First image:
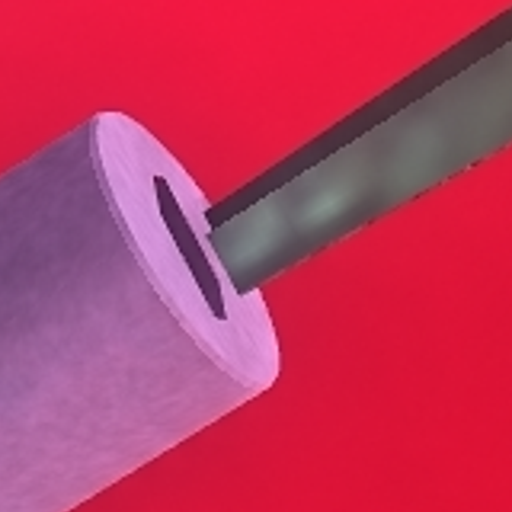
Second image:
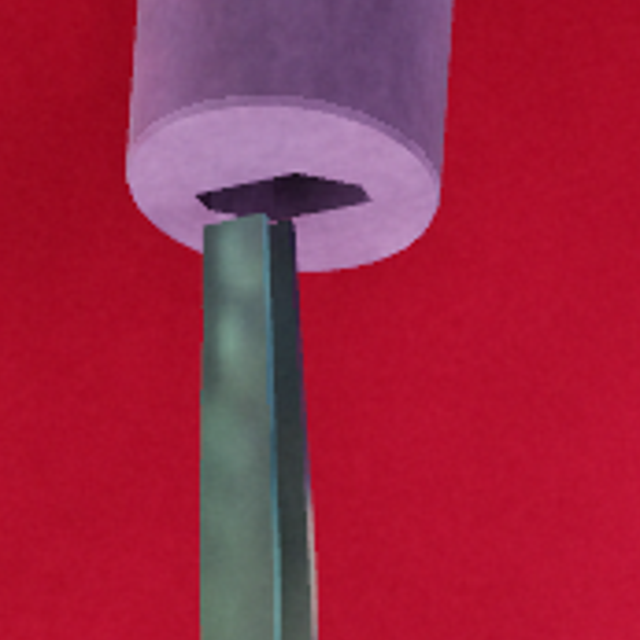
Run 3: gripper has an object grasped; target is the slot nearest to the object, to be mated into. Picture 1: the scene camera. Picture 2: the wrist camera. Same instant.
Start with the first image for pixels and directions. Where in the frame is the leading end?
[218, 256]
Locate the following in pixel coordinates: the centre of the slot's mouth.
[189, 247]
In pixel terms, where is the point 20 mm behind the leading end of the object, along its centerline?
[456, 111]
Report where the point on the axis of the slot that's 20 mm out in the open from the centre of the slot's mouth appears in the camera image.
[419, 103]
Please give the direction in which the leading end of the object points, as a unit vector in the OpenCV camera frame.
[-0.85, 0.51, 0.12]
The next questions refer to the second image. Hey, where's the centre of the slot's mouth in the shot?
[283, 198]
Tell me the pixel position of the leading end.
[248, 220]
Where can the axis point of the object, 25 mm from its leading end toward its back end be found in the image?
[256, 564]
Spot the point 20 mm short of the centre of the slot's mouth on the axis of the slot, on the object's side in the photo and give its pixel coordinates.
[264, 465]
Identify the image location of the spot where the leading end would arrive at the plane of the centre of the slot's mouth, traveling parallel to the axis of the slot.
[250, 194]
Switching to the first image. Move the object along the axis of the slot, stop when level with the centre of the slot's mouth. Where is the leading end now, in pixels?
[196, 270]
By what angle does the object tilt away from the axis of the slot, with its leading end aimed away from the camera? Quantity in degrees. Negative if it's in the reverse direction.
-8.0
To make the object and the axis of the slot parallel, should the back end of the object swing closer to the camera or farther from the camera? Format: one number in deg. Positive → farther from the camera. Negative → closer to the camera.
-8.0
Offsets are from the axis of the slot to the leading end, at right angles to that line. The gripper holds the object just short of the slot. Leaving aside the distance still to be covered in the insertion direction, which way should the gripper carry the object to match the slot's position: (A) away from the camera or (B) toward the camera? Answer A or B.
A
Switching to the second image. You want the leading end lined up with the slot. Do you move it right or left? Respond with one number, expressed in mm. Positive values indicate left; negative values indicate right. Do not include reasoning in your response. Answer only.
-2
